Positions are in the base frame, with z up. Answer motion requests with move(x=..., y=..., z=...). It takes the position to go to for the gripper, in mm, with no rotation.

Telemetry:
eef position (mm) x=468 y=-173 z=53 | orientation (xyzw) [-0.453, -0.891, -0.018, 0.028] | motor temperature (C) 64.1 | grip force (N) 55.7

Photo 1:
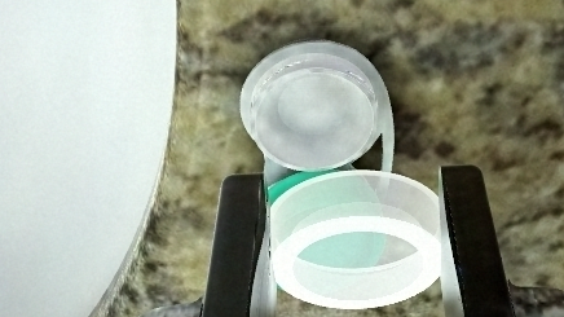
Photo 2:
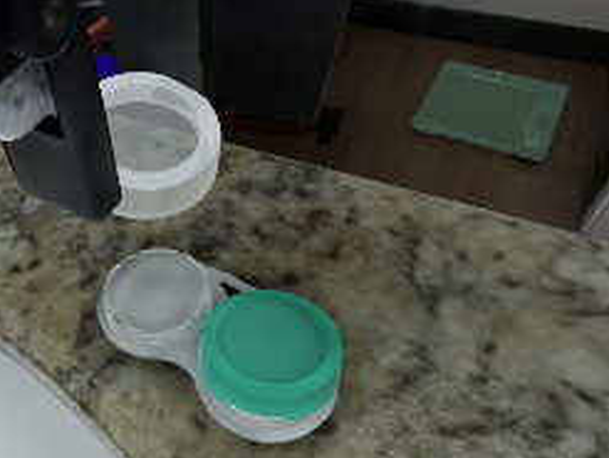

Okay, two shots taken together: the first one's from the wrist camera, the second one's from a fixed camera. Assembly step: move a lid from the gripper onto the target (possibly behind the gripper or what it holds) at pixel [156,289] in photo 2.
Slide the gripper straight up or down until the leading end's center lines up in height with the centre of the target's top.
move(x=468, y=-173, z=16)

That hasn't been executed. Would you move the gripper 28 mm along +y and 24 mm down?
move(x=468, y=-145, z=29)
